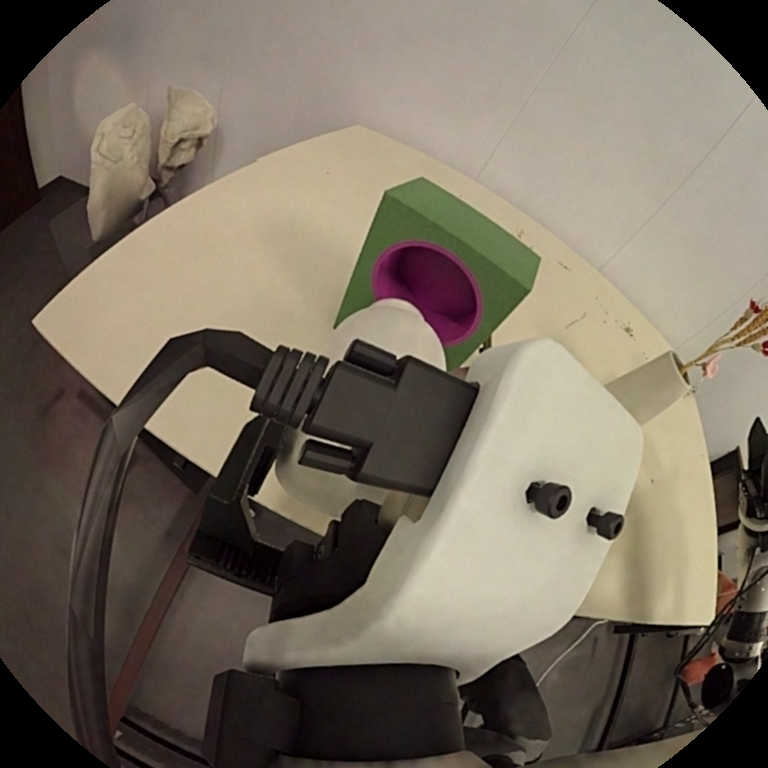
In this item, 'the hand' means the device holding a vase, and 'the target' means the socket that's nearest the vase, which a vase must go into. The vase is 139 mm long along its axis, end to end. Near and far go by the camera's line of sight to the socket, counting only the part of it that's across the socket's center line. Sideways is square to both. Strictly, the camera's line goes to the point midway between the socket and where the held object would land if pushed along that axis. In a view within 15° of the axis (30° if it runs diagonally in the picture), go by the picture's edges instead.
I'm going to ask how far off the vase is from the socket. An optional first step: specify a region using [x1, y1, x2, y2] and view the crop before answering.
[130, 160, 480, 510]
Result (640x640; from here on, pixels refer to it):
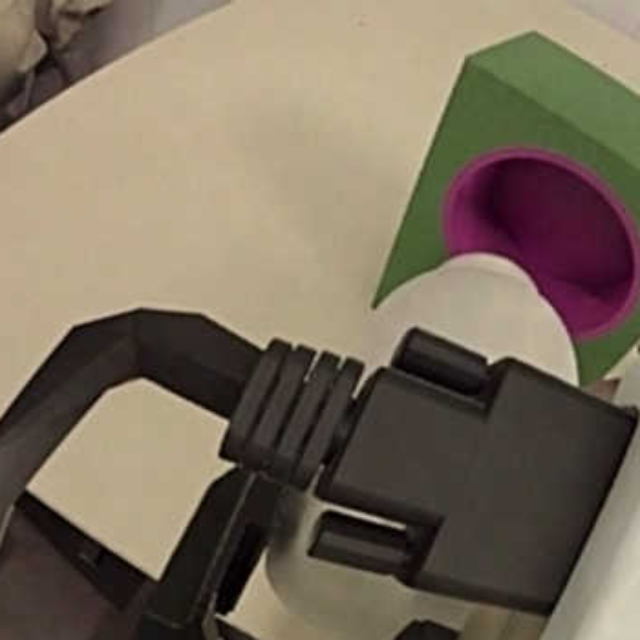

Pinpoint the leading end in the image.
(482, 301)

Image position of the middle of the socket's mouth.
(537, 251)

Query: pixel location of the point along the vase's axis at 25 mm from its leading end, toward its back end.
(473, 338)

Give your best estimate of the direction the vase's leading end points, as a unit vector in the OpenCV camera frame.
[0.16, -0.70, 0.69]

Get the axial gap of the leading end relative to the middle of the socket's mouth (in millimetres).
9.1

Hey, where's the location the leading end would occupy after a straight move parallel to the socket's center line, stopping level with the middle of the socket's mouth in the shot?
(492, 289)

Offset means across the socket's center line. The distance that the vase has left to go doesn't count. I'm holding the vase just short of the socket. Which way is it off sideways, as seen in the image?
Left.

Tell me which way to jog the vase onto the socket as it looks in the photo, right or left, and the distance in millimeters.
Right, 3.3 millimeters

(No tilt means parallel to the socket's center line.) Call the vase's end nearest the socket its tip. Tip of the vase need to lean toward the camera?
Yes

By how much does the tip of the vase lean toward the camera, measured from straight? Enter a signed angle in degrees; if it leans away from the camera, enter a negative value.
-13°

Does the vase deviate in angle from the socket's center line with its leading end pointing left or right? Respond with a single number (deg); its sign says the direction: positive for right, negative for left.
-16

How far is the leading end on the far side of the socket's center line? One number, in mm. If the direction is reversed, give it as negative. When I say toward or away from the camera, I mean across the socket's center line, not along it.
31.0
